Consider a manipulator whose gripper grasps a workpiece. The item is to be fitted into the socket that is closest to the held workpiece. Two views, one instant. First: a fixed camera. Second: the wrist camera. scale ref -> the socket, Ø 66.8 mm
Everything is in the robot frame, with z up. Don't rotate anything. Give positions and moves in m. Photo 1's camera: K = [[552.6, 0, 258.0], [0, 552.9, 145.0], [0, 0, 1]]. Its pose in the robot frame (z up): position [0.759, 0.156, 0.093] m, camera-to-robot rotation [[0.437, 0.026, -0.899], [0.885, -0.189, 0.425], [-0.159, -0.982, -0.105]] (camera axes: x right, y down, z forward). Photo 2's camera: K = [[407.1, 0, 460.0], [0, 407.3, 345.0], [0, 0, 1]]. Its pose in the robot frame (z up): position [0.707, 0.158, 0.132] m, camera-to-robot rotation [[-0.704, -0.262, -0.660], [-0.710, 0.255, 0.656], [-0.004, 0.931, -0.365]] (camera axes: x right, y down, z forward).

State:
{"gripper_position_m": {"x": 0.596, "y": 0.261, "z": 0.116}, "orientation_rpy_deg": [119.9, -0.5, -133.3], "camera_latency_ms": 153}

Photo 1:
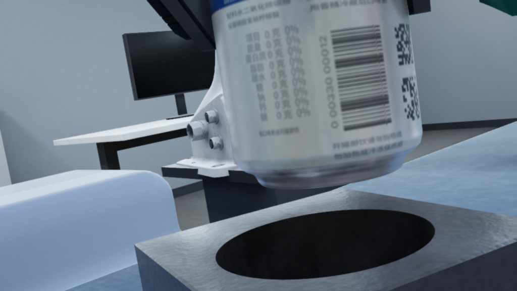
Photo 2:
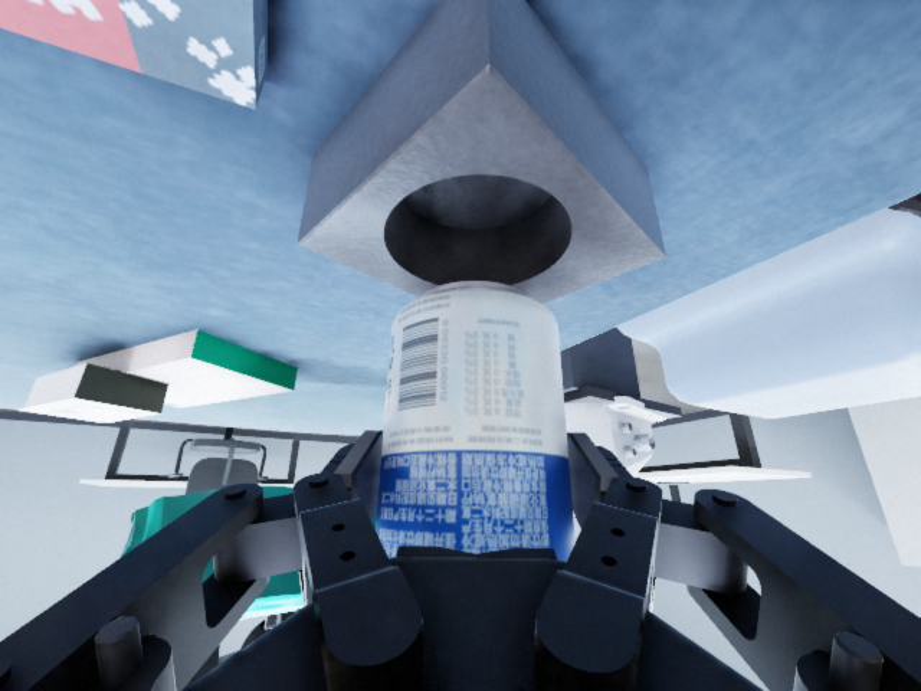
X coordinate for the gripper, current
0.596
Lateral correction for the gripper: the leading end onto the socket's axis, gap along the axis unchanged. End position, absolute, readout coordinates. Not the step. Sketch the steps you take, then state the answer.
Now at {"x": 0.596, "y": 0.261, "z": 0.116}
Move by {"x": 0.015, "y": -0.016, "z": 0.000}
x: 0.596 + 0.015 = 0.611
y: 0.261 - 0.016 = 0.245
z: 0.116 + 0.000 = 0.116
Final answer: {"x": 0.611, "y": 0.245, "z": 0.116}
